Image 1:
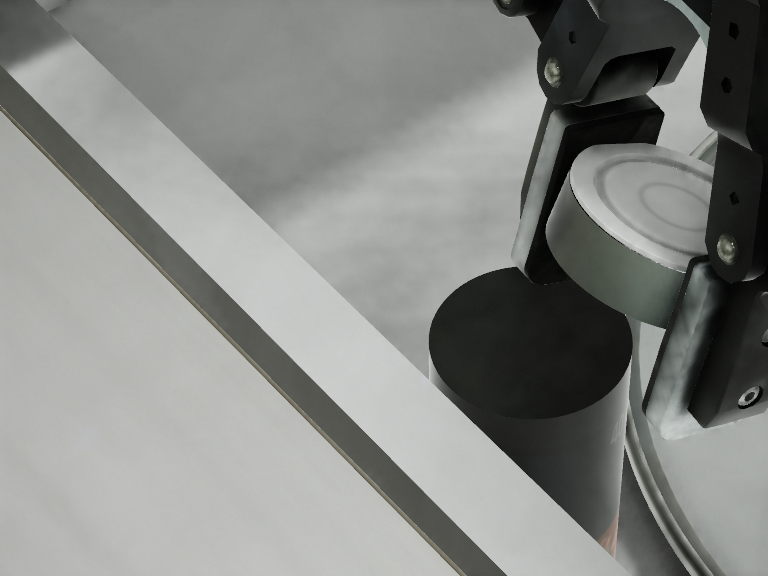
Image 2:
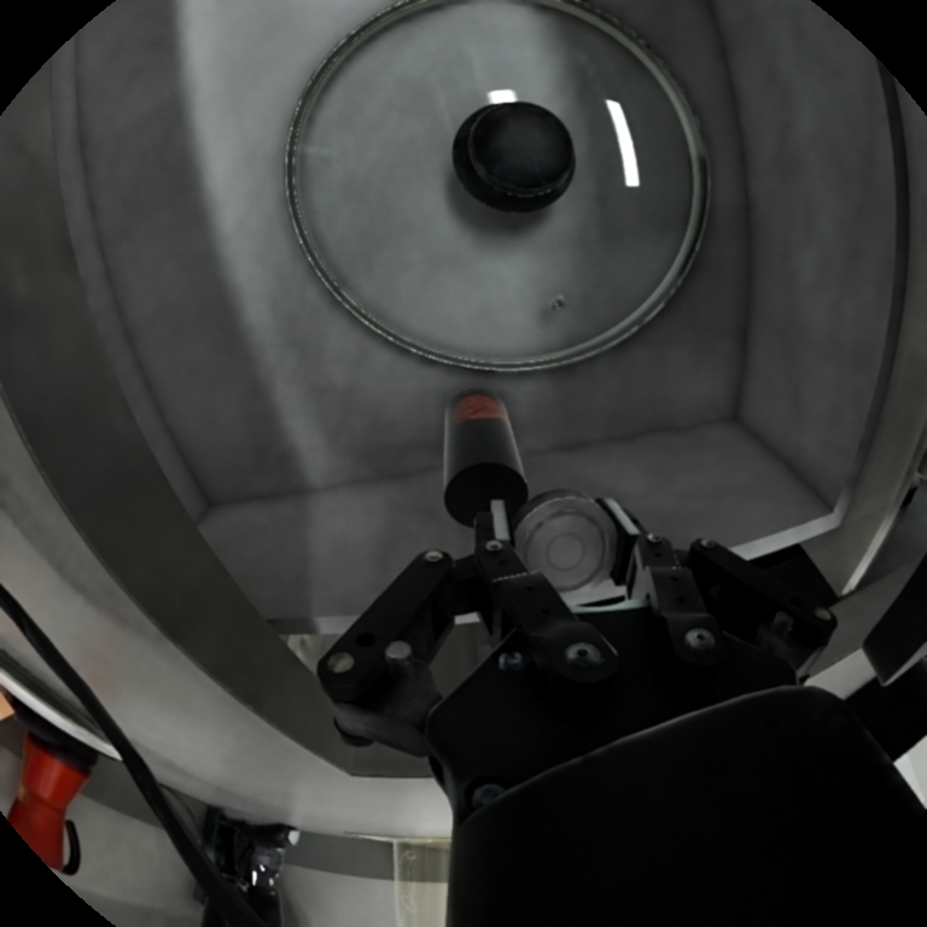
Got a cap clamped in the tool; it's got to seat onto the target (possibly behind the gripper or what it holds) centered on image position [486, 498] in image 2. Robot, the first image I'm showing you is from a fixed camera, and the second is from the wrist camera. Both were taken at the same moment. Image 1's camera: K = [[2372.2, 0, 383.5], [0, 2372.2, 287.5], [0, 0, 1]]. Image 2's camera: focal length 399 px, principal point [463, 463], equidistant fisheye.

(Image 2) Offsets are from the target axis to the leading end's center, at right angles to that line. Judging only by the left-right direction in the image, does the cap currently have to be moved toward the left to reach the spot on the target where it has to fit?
Yes

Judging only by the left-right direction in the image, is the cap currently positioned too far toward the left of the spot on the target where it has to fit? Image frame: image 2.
No

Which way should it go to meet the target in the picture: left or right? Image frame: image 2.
Left

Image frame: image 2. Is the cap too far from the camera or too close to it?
Too close to the camera, by 4 mm.

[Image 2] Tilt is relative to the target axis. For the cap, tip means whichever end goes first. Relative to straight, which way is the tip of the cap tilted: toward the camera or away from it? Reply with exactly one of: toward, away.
away
